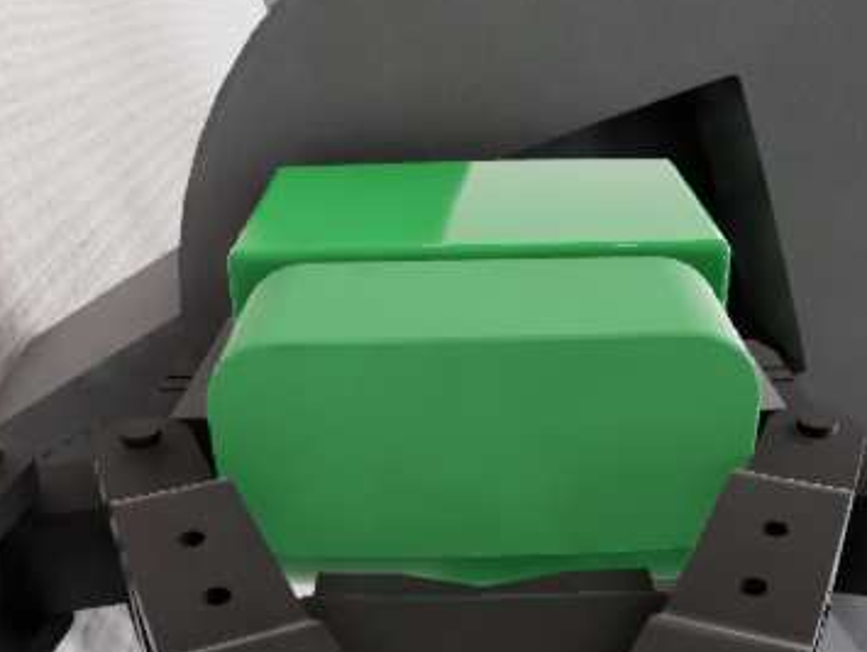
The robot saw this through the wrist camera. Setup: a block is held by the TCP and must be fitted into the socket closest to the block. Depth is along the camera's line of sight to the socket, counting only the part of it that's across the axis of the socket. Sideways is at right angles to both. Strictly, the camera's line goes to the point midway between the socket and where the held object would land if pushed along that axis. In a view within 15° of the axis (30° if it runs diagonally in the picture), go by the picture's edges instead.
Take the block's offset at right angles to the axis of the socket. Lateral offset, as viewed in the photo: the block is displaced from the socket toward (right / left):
Left

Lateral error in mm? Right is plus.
-27 mm

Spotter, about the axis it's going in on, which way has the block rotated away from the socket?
Clockwise

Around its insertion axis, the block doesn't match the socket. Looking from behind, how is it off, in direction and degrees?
Clockwise by 18.2°

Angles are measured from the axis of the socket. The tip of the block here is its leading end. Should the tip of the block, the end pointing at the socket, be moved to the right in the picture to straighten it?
No

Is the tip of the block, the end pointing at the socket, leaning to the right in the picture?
Yes
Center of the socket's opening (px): [623, 291]
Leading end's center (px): [478, 343]
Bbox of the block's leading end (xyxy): [274, 158, 674, 497]
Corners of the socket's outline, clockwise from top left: [399, 195], [738, 71], [807, 370], [514, 486]
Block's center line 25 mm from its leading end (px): [481, 420]
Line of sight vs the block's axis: 26.7°
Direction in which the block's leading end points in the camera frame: [0.01, -0.37, 0.93]
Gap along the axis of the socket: 15 mm
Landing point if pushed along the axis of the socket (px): [467, 309]
